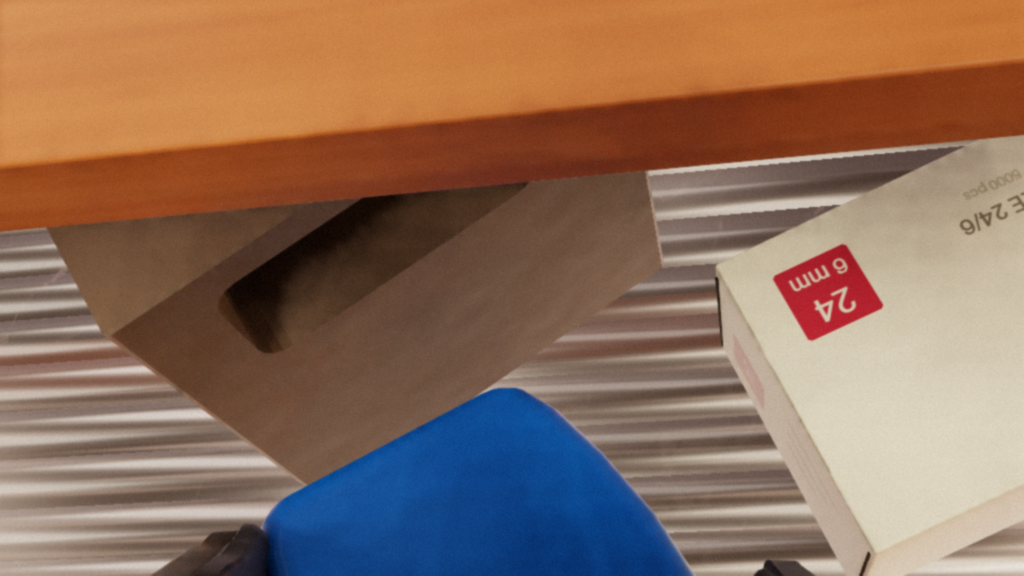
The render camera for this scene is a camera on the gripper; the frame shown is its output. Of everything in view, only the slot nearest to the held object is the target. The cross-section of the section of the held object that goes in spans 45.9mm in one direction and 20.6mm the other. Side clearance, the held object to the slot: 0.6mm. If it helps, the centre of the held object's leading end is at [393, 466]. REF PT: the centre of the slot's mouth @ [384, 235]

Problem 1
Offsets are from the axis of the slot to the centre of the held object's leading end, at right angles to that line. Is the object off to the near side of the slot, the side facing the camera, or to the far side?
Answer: far
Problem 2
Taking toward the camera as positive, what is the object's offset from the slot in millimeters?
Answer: -5 mm
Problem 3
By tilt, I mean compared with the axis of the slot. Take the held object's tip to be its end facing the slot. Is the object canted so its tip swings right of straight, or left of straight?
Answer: Right
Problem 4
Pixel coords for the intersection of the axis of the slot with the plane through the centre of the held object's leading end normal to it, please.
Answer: [489, 385]
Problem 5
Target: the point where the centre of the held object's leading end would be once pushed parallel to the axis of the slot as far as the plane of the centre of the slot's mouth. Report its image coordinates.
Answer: [297, 313]
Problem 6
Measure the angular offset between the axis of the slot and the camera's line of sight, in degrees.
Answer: 59
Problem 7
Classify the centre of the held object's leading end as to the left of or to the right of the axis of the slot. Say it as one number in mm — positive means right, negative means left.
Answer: -16
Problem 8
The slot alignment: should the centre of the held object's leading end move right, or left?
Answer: Right
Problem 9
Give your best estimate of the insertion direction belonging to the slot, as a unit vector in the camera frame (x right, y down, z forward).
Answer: [-0.54, -0.72, 0.44]
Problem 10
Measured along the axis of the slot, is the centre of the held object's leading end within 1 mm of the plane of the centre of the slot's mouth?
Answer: No
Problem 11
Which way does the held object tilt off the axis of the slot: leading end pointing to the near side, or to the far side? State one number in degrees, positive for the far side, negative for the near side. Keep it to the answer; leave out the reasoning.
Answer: 2
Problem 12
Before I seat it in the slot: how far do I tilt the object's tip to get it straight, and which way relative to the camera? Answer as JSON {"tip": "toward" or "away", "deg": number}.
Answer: {"tip": "toward", "deg": 2}
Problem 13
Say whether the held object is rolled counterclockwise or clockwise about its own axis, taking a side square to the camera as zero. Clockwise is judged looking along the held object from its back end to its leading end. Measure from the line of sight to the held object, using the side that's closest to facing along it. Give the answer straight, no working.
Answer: Clockwise
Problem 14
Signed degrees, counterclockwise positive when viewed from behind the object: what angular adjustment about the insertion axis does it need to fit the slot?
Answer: +13
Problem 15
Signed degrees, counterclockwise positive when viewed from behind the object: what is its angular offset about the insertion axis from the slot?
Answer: -13
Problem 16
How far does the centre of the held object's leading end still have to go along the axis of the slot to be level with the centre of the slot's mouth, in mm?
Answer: 27 mm
